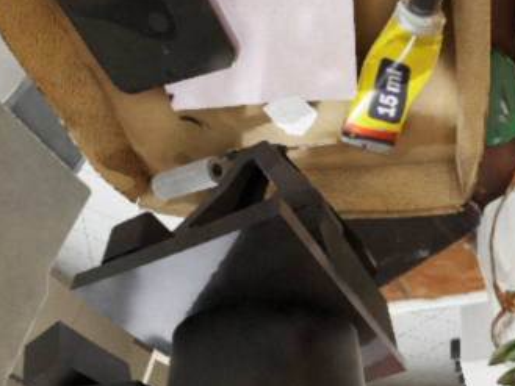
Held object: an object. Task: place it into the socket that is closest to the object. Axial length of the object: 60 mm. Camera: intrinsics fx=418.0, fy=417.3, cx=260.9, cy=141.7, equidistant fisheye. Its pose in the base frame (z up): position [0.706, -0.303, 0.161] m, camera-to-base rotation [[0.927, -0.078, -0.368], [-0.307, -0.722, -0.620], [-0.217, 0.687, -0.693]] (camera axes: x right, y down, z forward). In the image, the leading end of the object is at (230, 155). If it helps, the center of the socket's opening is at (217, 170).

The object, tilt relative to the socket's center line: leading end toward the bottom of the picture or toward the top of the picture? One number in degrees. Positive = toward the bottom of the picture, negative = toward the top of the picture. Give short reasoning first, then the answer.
Leading end at (230, 155)
50 mm back along its center line: (315, 144)
If it were straight, that would be at (316, 127)
The difference has a component of 15.8 px toward the bottom of the picture
At about 2.26 px/mm, that's 15.8 / 2.26 = 7.0 mm
Its back end leans asin(7.0 / 50) = 8° that way, so its leading end points toward the top of the picture
Answer: -8
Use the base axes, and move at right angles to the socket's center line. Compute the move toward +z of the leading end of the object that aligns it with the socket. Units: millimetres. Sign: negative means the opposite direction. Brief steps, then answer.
Move toward the bottom of the picture ≈ 4.8 mm, along [0.22, -0.77, 0.60]
Move further from the camera ≈ -7.6 mm, along [0.16, -0.58, -0.80]
z: 4.8 × 0.6 + -7.6 × -0.8 = 9.0 mm
Answer: 9.0
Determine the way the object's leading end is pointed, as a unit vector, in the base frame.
[-0.96, -0.21, -0.16]
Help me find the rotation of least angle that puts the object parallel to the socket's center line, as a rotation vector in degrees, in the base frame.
[-2, 9, 3]
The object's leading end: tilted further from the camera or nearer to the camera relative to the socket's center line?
further
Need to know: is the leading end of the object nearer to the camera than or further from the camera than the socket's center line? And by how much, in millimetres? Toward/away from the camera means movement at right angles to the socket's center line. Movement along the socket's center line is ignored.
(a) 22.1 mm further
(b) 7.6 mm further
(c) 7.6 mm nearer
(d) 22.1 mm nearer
b
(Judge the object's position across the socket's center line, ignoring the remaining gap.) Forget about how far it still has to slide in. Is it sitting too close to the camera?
No
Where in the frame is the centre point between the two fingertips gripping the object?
(260, 150)
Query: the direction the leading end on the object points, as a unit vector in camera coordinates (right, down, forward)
[-0.79, 0.12, 0.60]
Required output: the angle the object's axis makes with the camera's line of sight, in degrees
49
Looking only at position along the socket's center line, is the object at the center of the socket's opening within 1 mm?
no
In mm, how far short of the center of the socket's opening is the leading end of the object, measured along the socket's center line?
4.8 mm
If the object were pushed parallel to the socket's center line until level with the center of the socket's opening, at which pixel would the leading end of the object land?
(223, 158)
